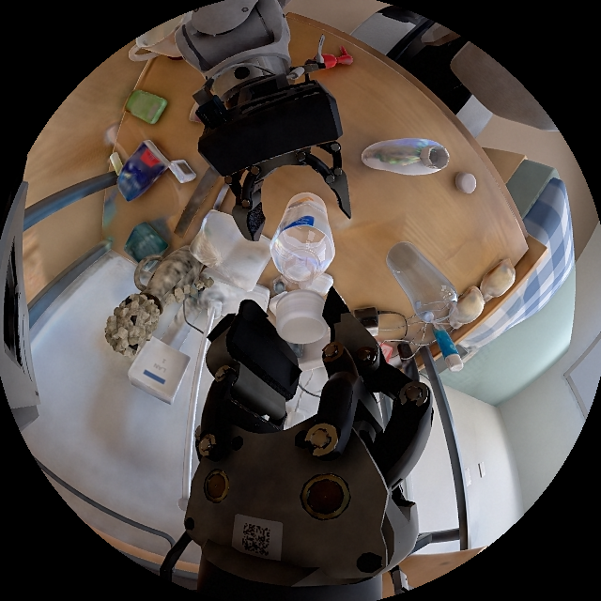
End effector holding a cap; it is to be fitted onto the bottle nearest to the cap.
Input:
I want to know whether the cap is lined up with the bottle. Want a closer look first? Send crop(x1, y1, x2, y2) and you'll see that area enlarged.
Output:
crop(250, 220, 380, 350)
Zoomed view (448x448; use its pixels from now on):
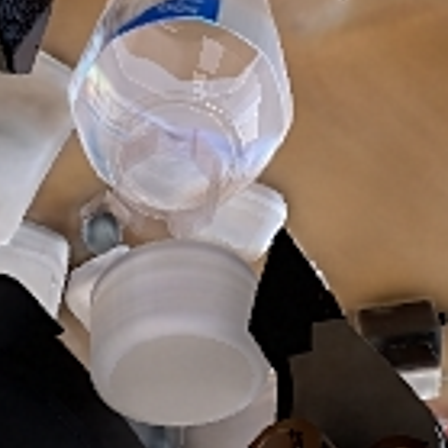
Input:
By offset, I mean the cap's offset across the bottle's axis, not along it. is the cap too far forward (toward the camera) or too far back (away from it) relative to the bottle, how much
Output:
too far forward, 2 mm
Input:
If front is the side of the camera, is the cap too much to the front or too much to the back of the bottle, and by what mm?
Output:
Too much to the front, 2 mm.
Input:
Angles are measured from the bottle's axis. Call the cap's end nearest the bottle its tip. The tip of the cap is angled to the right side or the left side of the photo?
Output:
It is angled to the left side.
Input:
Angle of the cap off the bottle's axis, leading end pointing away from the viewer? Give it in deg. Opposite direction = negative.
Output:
-8
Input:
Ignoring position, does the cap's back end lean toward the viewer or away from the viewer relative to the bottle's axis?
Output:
away
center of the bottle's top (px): (165, 197)
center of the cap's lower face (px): (176, 301)
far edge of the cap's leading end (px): (169, 354)
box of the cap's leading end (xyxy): [90, 237, 262, 354]
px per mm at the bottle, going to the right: 4.6
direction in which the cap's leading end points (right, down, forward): [-0.05, -0.71, 0.70]
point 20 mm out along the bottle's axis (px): (159, 250)
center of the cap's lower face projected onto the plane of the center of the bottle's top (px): (184, 189)
